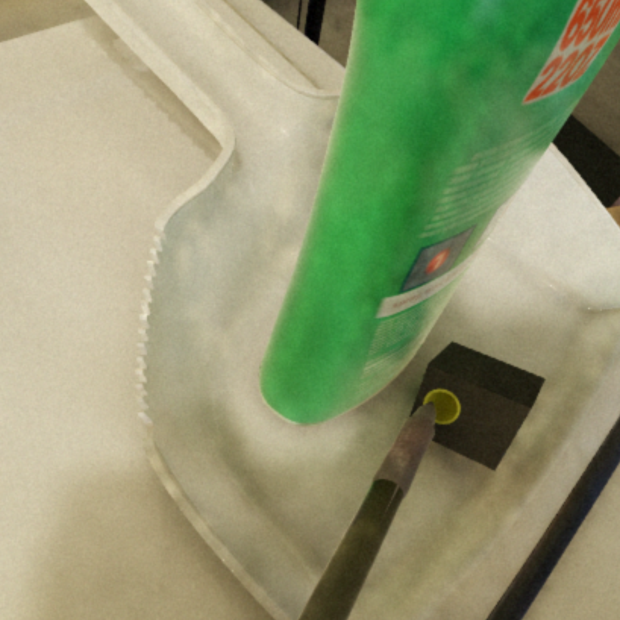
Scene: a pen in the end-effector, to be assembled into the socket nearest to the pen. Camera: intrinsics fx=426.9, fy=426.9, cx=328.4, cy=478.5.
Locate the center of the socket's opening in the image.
(441, 406)

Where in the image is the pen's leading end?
(430, 404)

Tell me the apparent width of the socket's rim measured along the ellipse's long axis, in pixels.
32 px

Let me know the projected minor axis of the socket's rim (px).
29 px

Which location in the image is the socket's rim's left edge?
(425, 403)

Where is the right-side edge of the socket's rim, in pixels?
(457, 410)

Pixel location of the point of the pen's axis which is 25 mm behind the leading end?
(410, 445)

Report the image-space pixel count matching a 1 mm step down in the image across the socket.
2.4

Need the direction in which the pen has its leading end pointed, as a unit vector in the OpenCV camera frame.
[0.42, -0.64, 0.64]

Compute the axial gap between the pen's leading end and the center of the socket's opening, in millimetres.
8.7 mm

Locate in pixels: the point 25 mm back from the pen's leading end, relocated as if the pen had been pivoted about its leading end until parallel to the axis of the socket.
(403, 435)

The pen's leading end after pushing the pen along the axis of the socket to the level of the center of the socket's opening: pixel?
(439, 395)

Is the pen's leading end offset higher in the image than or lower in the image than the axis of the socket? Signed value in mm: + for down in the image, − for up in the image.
-4.5

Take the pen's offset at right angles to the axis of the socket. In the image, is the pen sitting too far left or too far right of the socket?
Left

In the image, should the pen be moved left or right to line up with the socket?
Right

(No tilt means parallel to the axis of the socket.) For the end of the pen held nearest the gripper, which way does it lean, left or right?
right

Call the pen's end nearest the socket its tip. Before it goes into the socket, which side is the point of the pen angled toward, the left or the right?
It's angled toward the left.

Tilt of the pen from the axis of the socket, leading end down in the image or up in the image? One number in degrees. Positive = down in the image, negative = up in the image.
-7
